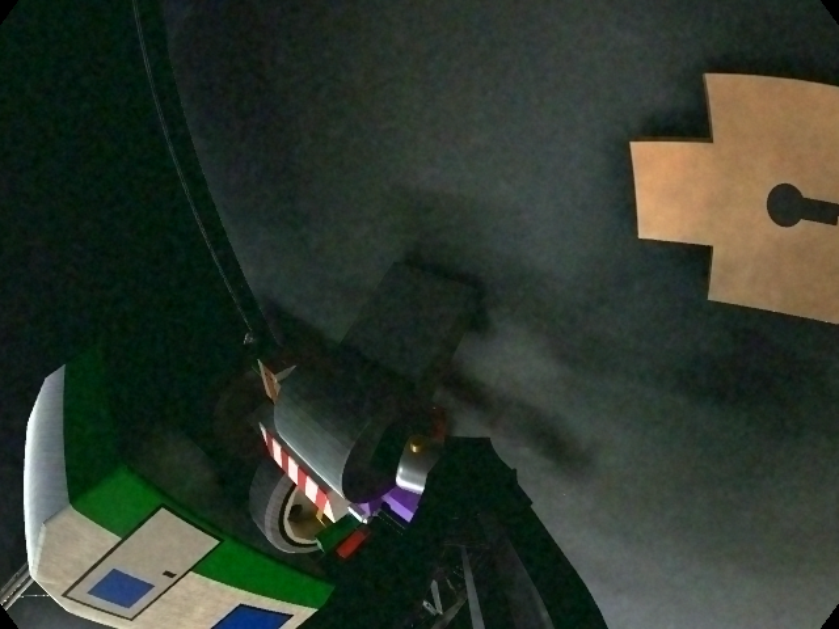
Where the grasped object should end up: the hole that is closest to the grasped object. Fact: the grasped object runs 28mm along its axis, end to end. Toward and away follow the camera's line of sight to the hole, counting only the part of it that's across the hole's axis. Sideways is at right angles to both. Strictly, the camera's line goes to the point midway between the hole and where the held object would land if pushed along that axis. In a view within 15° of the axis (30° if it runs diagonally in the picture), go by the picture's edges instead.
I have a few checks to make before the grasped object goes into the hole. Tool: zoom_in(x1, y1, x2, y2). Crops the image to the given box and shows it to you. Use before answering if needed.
zoom_in(310, 360, 450, 500)
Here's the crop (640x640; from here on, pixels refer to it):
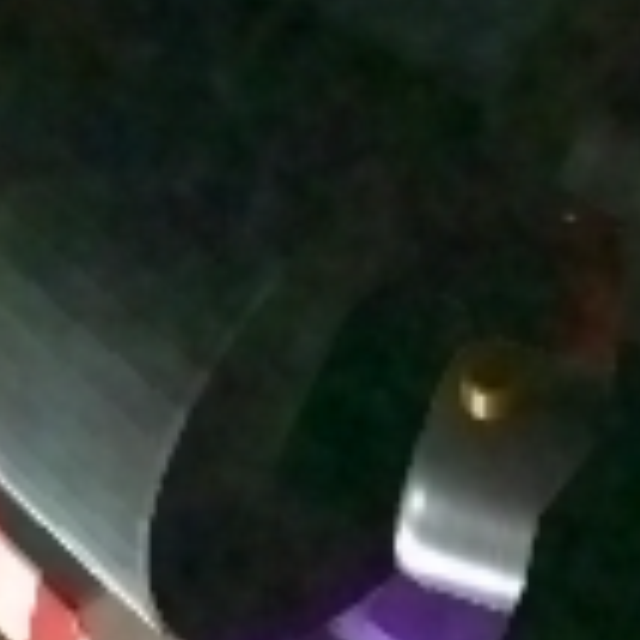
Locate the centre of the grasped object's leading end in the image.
[437, 454]
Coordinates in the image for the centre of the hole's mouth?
[379, 417]
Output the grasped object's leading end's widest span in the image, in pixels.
253
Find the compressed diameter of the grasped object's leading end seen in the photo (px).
48
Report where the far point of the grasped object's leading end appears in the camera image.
[453, 475]
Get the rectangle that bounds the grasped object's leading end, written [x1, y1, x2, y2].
[390, 332, 479, 574]
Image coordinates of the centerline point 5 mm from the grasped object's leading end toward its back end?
[501, 473]
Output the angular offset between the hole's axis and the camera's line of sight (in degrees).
63
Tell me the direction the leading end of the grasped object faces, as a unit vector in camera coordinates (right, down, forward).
[-0.95, -0.20, 0.25]
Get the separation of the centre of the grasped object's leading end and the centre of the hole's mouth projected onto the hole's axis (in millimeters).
6
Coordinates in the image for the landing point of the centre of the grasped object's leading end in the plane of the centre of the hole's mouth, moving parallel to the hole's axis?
[380, 414]
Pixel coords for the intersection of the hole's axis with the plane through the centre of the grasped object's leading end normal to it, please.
[435, 457]
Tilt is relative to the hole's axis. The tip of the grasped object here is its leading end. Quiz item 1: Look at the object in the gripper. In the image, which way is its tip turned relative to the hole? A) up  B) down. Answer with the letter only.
B
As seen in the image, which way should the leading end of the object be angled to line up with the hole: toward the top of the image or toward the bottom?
top
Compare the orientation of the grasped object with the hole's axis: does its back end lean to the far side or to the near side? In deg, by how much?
13° to the far side
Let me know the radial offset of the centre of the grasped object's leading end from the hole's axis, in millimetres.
0
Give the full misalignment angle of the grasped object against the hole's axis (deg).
22
